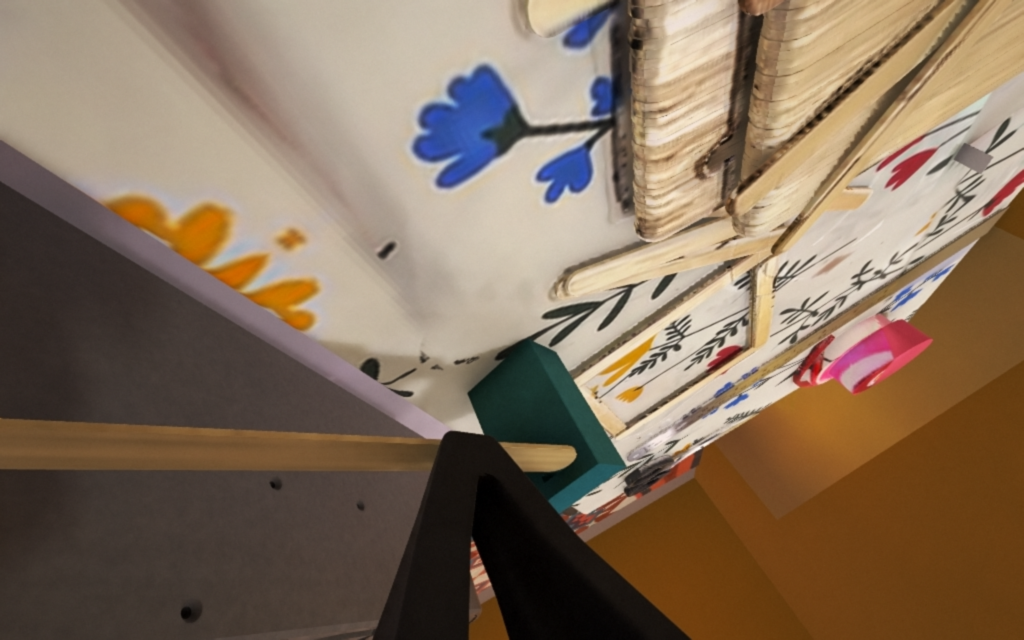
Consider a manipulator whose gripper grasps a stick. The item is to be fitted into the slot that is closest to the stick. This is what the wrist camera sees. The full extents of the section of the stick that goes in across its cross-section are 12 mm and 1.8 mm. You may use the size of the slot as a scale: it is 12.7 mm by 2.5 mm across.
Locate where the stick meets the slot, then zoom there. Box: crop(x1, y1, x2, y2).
crop(510, 380, 660, 530)
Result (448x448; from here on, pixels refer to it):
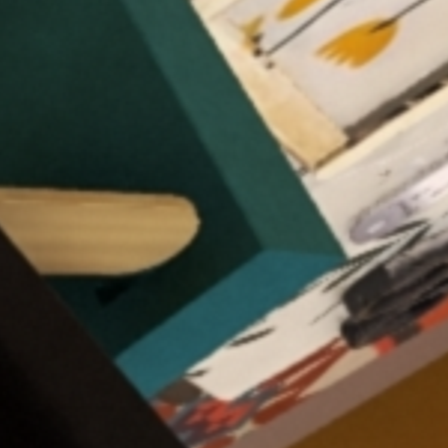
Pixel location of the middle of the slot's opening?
[138, 267]
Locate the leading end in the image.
[186, 236]
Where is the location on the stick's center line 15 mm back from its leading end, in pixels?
[73, 233]
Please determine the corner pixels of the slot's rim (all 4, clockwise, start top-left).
[92, 287], [175, 225], [186, 246], [102, 308]
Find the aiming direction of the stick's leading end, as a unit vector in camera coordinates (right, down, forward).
[0.84, 0.19, 0.51]
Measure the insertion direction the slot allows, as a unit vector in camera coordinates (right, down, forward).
[0.61, 0.31, 0.73]
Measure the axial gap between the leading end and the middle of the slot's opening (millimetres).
2.0
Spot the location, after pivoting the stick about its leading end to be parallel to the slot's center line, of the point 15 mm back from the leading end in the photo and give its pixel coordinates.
[111, 228]
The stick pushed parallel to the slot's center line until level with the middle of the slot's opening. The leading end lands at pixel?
[195, 237]
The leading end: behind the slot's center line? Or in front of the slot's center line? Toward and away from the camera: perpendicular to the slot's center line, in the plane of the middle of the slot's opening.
in front
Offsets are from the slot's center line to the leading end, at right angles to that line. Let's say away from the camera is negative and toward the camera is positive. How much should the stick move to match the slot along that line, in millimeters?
-7.0 mm
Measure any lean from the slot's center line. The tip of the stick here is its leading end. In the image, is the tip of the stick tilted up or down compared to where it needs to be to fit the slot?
up
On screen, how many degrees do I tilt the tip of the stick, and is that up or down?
2.9°, down
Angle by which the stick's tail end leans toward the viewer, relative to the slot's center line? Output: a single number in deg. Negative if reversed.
-19.8
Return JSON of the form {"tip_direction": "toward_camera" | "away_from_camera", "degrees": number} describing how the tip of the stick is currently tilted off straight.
{"tip_direction": "toward_camera", "degrees": 19.8}
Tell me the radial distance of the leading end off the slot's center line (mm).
7.9
